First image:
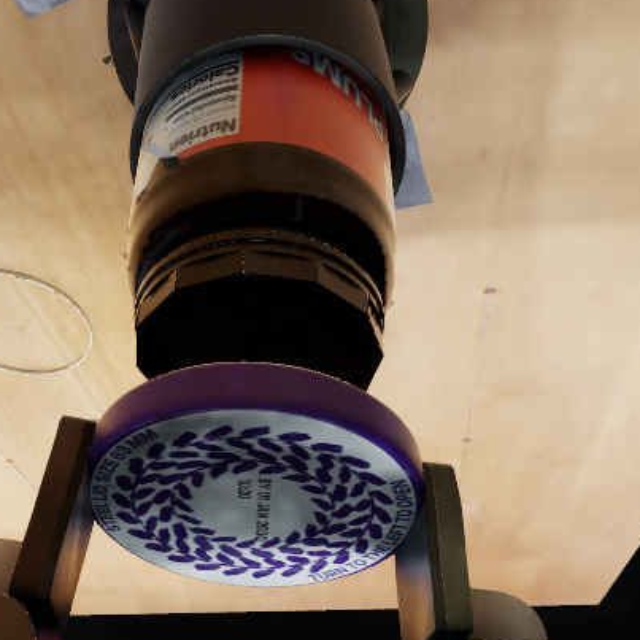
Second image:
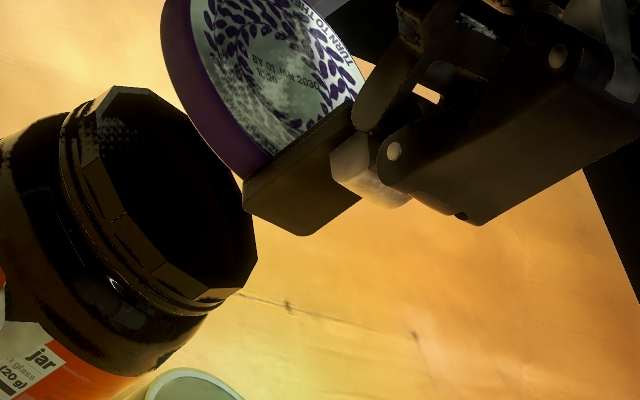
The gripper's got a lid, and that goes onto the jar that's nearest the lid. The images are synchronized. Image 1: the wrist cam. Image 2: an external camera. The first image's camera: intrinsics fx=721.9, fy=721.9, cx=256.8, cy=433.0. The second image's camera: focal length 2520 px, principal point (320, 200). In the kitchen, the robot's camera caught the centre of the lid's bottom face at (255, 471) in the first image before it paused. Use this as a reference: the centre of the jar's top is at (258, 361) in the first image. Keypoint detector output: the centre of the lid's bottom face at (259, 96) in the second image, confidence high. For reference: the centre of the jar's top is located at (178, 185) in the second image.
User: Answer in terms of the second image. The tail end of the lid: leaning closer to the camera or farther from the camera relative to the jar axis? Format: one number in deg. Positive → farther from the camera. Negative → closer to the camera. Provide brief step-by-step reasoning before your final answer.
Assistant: Leading end at (259, 96)
10 mm back along its center line: (288, 74)
If it were straight, that would be at (290, 75)
The difference has a component of 1.5 px closer to the camera
At about 1.72 px/mm, that's 1.5 / 1.72 = 0.9 mm
Its tail end leans asin(0.9 / 10) = 5° that way, so its leading end points farther from the camera
=> -5

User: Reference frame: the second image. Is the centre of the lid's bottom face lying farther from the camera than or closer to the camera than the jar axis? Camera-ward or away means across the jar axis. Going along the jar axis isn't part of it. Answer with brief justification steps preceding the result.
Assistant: The second image: leading end at (259, 96), jar at (178, 185)
The first image: leading end at (255, 471), jar at (258, 361)
Let g be the gap along the axis, d the offset away from the second image's camera, and s the offset downward in the second image
s ≈ -6.7 mm
In the second image it looks 28.2 mm out along the axis: 0.88 g + 0.47 d = 28.2
In the first image it looks 0.2 mm across the axis (right is positive): 0.66 d - 0.75 s = 0.2
Solving: g = 35.9 mm, d = -7.3 mm
=> closer

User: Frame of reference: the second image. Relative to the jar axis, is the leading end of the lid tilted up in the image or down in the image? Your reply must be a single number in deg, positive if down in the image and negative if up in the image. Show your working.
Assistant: Leading end at (259, 96)
10 mm back along its center line: (288, 74)
If it were straight, that would be at (290, 75)
The difference has a component of 1.5 px up in the image
At about 4.19 px/mm, that's 1.5 / 4.19 = 0.4 mm
Its tail end leans asin(0.4 / 10) = 2° that way, so its leading end points down in the image
=> +2
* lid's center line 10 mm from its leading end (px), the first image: (252, 513)
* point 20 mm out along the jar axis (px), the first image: (255, 431)
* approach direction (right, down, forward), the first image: [0.03, -0.85, 0.53]
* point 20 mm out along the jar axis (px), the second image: (237, 144)
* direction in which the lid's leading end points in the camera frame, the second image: [-0.70, 0.50, 0.50]
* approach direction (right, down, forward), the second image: [-0.76, 0.50, 0.43]
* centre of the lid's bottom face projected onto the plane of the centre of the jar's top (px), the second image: (151, 171)
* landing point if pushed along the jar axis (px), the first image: (260, 334)

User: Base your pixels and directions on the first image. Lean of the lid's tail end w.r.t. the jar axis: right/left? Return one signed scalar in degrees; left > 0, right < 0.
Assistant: +2

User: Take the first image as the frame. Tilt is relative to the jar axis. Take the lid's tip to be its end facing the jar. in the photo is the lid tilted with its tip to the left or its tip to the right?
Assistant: right
